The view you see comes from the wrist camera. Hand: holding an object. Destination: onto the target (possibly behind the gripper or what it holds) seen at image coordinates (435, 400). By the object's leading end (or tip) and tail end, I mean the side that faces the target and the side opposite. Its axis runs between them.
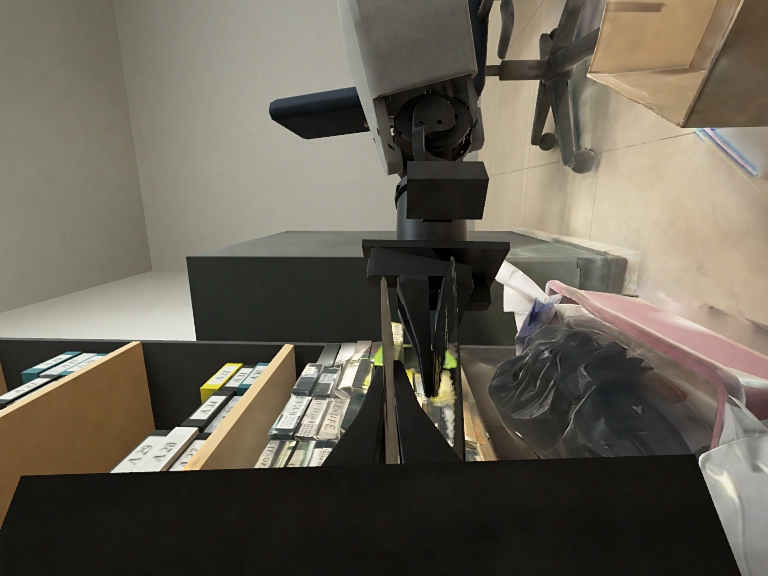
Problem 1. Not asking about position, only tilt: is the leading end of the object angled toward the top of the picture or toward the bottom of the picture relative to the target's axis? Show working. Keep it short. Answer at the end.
Leading end at x=395, y=393
10 mm back along its center line: x=379, y=393
If it were straight, that would be at x=379, y=392
The difference has a component of 1.0 px toward the bottom of the picture
At about 1.69 px/mm, that's 1.0 / 1.69 = 0.6 mm
Its tail end leans asin(0.6 / 10) = 3° that way, so its leading end points toward the top of the picture
Final answer: Up
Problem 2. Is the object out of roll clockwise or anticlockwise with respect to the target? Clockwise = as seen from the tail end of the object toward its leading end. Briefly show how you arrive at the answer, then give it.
Across its leading end, its midline runs from x=392, y=323 to x=398, y=471
Matched to the target, that would run from x=392, y=327 to x=398, y=472
So it's rolled about 13° clockwise
Final answer: Clockwise
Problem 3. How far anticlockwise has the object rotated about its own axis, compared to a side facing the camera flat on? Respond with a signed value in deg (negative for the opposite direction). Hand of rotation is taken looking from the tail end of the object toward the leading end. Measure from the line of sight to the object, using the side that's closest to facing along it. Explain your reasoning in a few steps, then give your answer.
Across its leading end, its midline runs from x=392, y=323 to x=398, y=471
Square to the camera, that would run from x=392, y=322 to x=398, y=471
So it's rolled about 1° anticlockwise
Final answer: +1
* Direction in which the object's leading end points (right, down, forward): [1.00, -0.05, -0.03]
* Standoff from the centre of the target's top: 23.4 mm
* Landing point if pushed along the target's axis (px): x=433, y=394
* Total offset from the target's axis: 12.7 mm
